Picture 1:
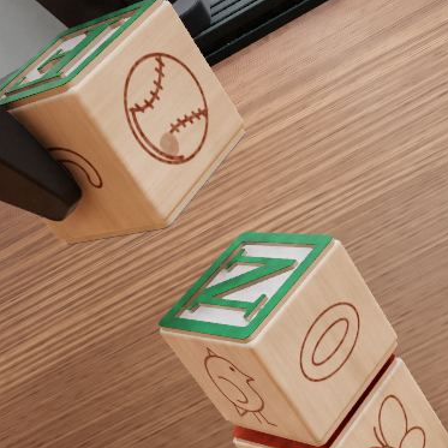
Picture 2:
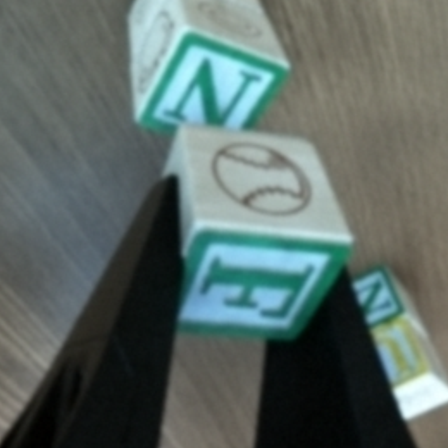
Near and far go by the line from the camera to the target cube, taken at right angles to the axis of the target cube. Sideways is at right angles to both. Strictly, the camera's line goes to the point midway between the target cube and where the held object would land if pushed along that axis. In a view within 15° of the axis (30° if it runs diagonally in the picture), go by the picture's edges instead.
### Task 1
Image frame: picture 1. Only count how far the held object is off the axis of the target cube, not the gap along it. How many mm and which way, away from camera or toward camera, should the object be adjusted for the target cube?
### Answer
3.3 mm toward the camera.

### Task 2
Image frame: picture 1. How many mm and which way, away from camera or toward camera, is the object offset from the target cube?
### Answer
3.3 mm away from the camera.

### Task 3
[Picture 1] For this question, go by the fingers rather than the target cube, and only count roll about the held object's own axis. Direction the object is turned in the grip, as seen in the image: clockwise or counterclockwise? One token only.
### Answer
counterclockwise

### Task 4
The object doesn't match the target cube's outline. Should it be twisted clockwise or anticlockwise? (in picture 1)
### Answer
clockwise

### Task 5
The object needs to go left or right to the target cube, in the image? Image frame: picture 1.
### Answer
Right
